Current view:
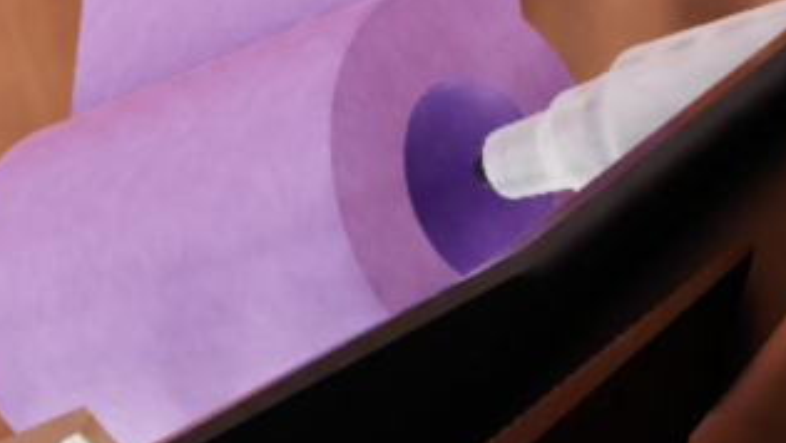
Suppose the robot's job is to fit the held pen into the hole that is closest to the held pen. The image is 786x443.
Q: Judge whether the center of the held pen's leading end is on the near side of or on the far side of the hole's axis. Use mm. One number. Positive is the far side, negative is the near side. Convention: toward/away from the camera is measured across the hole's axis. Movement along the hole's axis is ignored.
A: -5.1
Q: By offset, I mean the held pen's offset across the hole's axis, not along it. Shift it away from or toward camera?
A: Away
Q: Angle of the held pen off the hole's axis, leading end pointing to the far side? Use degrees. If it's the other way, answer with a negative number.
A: 0
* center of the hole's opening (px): [480, 180]
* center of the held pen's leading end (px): [479, 171]
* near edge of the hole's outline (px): [410, 202]
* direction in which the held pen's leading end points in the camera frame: [-0.69, 0.29, 0.66]
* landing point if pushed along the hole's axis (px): [431, 186]
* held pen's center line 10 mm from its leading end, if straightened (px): [590, 136]
